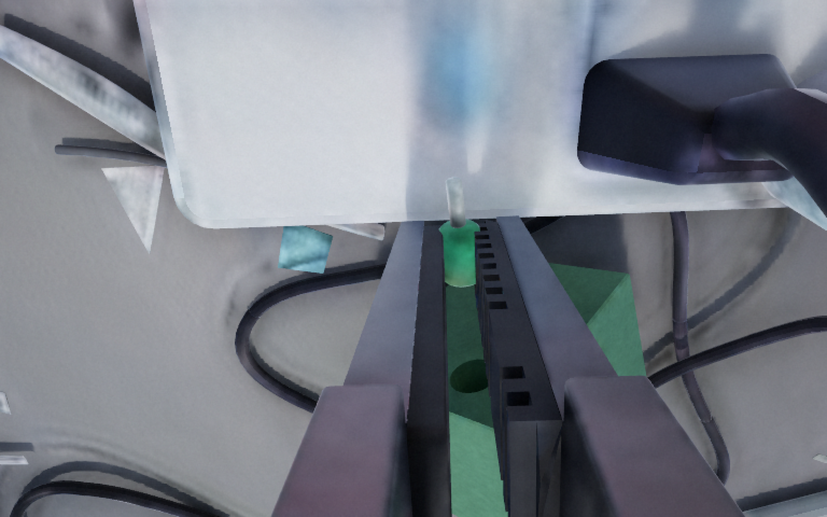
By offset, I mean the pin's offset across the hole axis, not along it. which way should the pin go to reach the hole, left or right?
left
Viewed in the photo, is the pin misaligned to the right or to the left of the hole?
Right
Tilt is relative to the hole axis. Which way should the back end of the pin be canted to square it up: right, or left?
It should be canted left.
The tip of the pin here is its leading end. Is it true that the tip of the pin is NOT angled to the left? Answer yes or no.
no
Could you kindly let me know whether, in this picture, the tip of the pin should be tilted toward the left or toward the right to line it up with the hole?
The tip should be tilted toward the right.
